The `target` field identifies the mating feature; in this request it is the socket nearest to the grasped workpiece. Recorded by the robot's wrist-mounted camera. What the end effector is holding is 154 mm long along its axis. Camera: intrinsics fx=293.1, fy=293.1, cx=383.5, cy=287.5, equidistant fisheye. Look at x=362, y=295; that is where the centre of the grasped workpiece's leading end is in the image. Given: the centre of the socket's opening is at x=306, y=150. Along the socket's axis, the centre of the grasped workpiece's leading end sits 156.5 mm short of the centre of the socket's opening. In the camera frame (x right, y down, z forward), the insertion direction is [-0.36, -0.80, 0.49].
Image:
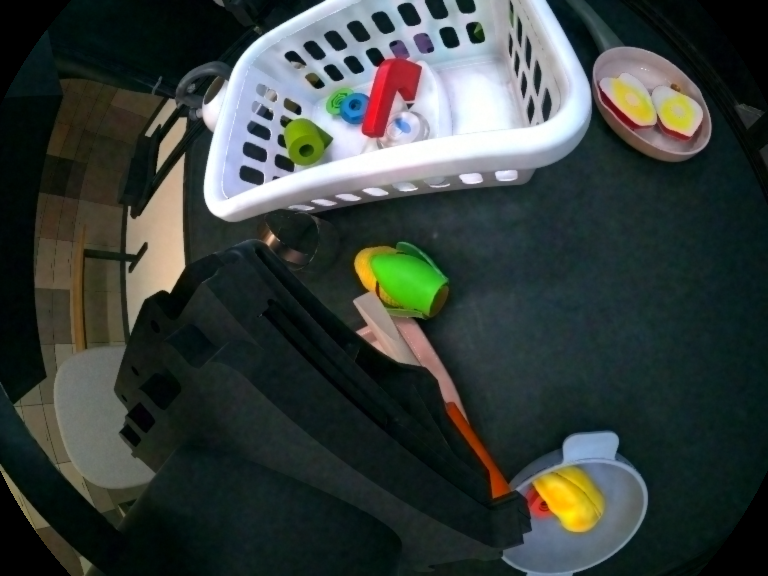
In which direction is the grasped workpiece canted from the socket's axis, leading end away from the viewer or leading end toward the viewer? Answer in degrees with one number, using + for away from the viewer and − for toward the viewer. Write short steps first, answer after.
If it were straight, the grasped workpiece would be seen about 61° from end-on
It's seen about 79° from end-on
Its rear end leans 79 - 61 = 18° away from the viewer, so its leading end points toward the viewer
Answer: -18
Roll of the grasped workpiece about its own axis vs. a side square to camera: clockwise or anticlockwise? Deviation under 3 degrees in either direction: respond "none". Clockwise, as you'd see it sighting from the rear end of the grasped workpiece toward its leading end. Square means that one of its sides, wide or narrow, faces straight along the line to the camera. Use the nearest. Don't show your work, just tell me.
Clockwise
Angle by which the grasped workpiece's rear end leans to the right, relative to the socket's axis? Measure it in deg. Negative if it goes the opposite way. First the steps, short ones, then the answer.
Leading end at x=362, y=295
50 mm back along its center line: x=413, y=373
If it were straight, that would be at x=397, y=379
The difference has a component of 17.4 px to the right
At about 1.99 px/mm, that's 17.4 / 1.99 = 8.7 mm
Its rear end leans asin(8.7 / 50) = 10° that way, so its leading end points to the left
Answer: 10
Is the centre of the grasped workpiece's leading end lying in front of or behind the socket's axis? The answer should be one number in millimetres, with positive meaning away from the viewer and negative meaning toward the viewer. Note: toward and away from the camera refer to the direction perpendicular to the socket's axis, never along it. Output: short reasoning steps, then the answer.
Leading end at x=362, y=295, socket at x=306, y=150
Gap along the axis ≈ 156.5 mm
Pushed straight in, it lands at x=307, y=152
Its miss has a component of 1.8 px away from the viewer
Scale that way ≈ 0.93 px/mm
Offset = 1.8 / 0.93 = 1.9 mm
Answer: 1.9
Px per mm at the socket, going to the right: 1.1
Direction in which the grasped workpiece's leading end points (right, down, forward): [-0.54, -0.83, 0.18]
